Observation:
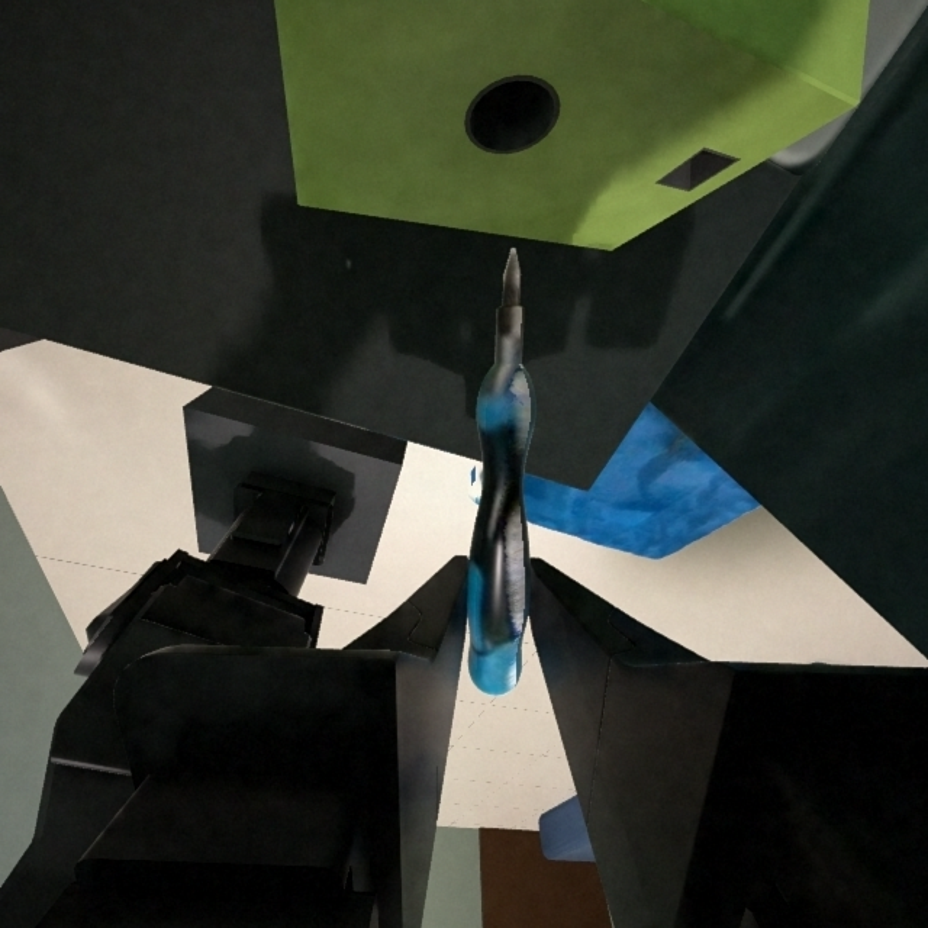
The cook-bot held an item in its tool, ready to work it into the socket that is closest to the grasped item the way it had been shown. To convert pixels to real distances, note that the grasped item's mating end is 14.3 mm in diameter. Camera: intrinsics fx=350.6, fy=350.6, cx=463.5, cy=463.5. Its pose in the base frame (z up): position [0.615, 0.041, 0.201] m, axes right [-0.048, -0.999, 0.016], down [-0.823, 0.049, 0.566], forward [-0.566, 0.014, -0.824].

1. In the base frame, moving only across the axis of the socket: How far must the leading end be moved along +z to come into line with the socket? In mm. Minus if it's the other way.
-1.8

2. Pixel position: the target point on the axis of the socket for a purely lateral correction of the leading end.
(515, 252)

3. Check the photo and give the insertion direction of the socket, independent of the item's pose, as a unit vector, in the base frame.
[0.90, 0.01, -0.44]

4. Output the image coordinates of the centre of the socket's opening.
(511, 119)

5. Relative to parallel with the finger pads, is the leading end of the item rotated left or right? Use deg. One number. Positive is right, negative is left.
-1

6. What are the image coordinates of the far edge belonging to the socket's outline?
(512, 150)

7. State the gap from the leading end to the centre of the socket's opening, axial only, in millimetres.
25.2 mm

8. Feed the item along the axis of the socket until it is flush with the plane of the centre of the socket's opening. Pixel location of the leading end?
(508, 111)

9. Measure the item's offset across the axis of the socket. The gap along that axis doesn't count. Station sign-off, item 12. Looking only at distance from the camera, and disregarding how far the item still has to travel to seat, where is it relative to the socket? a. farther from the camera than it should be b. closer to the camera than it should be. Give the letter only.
b

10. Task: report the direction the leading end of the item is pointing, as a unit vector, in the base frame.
[0.96, -0.06, -0.26]

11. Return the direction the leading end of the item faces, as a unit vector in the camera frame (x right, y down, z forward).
[0.01, -0.94, -0.33]

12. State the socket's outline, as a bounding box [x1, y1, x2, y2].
[469, 80, 554, 150]

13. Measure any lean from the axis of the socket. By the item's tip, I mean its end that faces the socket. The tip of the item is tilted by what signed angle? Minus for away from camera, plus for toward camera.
+10°

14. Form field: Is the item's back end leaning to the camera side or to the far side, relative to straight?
The back end leans 10° to the far side.

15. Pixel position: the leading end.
(513, 248)

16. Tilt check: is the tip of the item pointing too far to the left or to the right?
right

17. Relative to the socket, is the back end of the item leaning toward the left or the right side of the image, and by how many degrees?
Toward the left side, 5 degrees

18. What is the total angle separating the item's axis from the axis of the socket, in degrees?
12°
